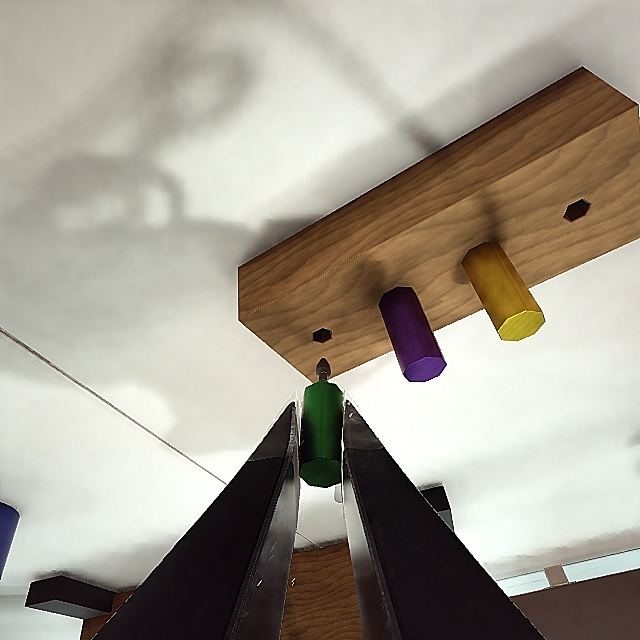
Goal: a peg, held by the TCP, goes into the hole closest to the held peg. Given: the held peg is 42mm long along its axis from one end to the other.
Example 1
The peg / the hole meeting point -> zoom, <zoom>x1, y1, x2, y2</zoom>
<zoom>220, 310, 410, 500</zoom>
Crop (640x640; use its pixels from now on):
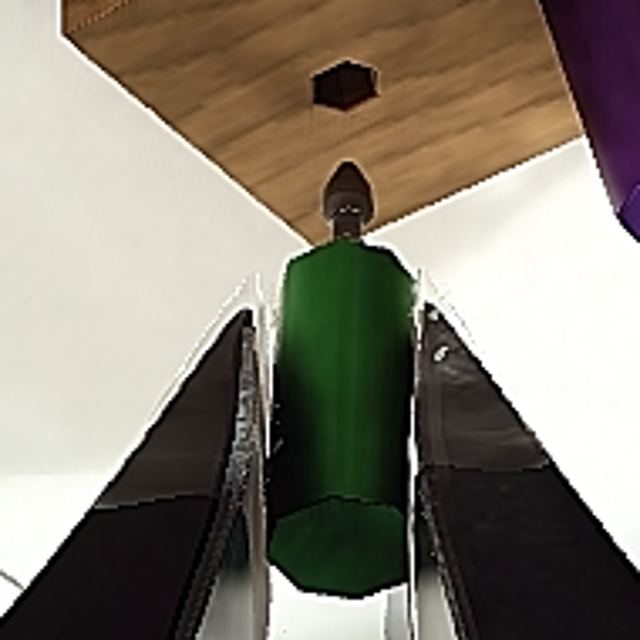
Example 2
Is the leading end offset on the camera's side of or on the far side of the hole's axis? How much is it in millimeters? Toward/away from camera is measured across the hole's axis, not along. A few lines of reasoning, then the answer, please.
Leading end at (348,167), hole at (345,88)
Gap along the axis ≈ 6.1 mm
Pushed straight in, it lands at (339,116)
Its miss has a component of 25.8 px away from the camera
Scale that way ≈ 6.79 px/mm
Offset = 25.8 / 6.79 = 3.8 mm
So: far side, 3.8 mm
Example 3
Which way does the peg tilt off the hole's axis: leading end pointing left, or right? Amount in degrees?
right, 6°
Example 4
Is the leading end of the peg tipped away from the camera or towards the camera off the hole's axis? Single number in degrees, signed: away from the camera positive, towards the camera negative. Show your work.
If it were straight, the peg would be seen about 53° from end-on
It's seen about 39° from end-on
Its tail end leans 53 - 39 = 14° towards the camera, so its leading end points away from the camera
So: 14
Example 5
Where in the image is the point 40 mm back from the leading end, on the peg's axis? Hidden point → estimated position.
(345,527)
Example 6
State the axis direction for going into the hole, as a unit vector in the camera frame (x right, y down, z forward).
[-0.13, -0.73, 0.67]
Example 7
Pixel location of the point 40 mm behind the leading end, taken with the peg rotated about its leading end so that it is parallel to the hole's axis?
(420,589)
